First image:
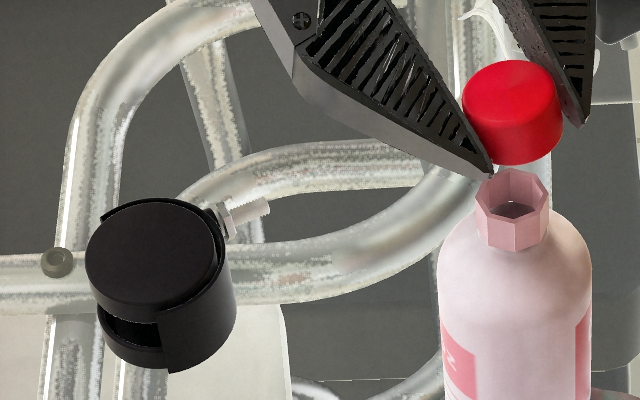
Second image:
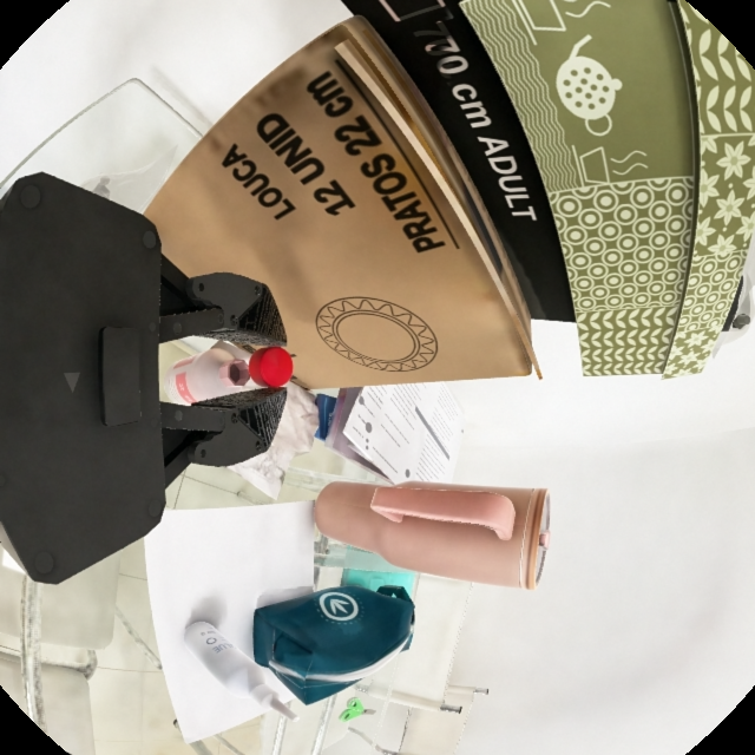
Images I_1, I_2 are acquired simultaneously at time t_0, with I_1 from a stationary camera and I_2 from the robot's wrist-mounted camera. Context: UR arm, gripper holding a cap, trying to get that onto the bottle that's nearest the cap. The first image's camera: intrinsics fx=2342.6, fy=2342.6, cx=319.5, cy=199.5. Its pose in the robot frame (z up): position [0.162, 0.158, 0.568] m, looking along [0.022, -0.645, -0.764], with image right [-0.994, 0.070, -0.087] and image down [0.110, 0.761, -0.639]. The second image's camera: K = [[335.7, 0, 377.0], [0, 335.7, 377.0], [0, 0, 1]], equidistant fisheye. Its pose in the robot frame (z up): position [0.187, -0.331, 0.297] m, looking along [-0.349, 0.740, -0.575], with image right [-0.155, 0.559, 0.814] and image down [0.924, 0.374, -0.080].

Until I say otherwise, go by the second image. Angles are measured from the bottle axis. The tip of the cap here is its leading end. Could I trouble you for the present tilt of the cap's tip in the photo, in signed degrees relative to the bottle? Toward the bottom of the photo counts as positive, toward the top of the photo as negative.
-4°
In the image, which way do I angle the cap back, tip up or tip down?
Tip down
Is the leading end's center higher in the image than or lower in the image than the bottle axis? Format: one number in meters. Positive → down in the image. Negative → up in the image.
-0.0001
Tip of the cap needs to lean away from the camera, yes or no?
No
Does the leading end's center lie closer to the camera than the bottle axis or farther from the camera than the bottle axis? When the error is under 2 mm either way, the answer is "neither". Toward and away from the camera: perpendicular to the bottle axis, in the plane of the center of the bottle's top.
farther
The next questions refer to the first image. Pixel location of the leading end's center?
[516, 133]
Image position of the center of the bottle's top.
[512, 195]
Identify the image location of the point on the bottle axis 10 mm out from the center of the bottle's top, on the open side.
[511, 170]
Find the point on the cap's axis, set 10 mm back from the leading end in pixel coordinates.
[510, 105]
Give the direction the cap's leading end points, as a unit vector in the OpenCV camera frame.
[0.20, 0.67, 0.72]
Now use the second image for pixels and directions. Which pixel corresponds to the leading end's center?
[264, 367]
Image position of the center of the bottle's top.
[239, 372]
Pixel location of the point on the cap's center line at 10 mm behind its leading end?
[273, 367]
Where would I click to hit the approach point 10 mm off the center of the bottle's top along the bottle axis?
[247, 370]
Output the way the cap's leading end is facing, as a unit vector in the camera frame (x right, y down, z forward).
[-0.76, 0.00, 0.65]
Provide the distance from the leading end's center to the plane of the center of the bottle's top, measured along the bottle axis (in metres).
0.0260
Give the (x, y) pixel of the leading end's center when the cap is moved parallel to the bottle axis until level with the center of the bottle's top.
[242, 371]
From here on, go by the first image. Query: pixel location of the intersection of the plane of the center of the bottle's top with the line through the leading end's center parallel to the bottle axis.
[518, 200]
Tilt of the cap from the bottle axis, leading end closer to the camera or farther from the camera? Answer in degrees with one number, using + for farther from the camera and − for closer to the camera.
-3
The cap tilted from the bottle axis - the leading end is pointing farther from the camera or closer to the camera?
closer
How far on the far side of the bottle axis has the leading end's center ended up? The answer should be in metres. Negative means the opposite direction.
-0.0019
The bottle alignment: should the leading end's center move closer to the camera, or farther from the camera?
farther
